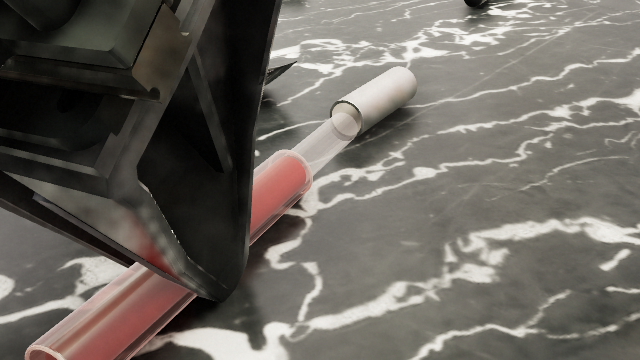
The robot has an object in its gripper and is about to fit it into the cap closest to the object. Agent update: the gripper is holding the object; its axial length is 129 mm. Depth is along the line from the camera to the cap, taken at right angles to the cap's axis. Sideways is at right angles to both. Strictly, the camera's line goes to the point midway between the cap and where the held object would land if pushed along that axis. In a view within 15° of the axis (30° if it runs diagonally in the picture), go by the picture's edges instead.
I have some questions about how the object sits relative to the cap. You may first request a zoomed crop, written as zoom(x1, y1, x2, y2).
zoom(280, 70, 400, 190)
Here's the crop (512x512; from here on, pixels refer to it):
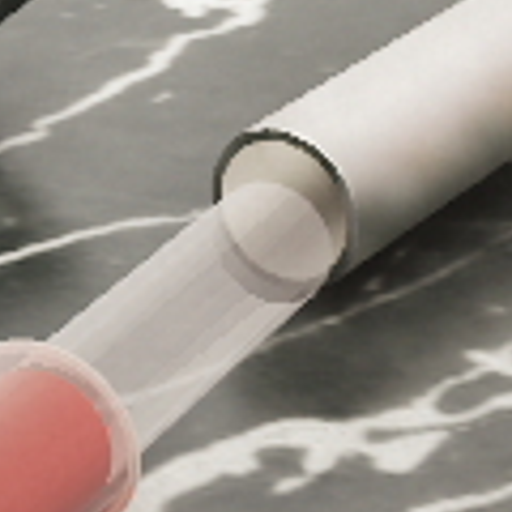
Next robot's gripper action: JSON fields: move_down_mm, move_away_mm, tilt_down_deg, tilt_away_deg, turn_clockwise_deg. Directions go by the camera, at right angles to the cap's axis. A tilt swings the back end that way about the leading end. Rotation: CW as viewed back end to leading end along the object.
{"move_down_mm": -1.7, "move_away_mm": -1.2, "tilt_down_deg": -4, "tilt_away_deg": 6, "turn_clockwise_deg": 0}
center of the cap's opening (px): [283, 210]
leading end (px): [272, 243]
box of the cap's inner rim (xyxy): [222, 140, 345, 279]
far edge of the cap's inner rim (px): [235, 241]
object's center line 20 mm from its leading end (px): [156, 343]
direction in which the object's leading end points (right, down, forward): [0.46, -0.43, 0.77]
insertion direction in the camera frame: [0.57, -0.41, 0.71]
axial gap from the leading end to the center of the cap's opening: 1.8 mm
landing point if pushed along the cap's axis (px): [284, 234]
